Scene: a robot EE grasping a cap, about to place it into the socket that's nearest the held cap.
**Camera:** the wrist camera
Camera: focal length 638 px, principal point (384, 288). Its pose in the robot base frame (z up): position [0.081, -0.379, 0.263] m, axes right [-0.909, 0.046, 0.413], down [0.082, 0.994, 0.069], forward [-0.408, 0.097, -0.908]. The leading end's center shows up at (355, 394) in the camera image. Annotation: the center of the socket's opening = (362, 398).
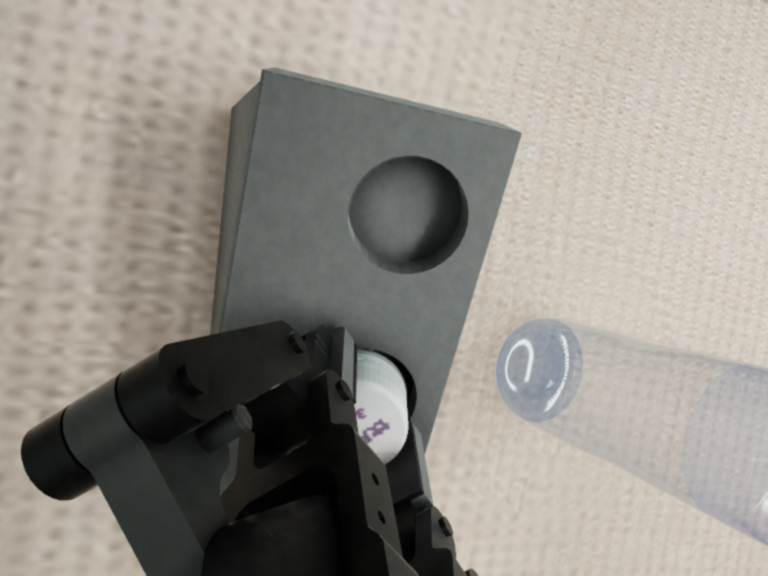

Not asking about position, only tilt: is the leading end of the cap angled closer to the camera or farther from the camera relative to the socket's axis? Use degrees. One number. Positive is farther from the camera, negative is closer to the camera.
0

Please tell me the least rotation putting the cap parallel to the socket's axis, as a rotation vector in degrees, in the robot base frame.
[0, -1, 0]

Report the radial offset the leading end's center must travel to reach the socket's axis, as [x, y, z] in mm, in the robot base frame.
[-2.0, 3.3, -0.1]

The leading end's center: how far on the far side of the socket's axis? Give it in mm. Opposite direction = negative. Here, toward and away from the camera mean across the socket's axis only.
-3.4

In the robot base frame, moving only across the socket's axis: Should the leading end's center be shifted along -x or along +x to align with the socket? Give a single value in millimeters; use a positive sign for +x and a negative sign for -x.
-2.0

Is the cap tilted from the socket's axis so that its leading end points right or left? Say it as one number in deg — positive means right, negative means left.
1
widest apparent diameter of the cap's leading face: 102 px
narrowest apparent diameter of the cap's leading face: 89 px
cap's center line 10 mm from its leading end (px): (355, 411)
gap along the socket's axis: 3.5 mm
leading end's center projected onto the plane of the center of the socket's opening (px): (355, 389)
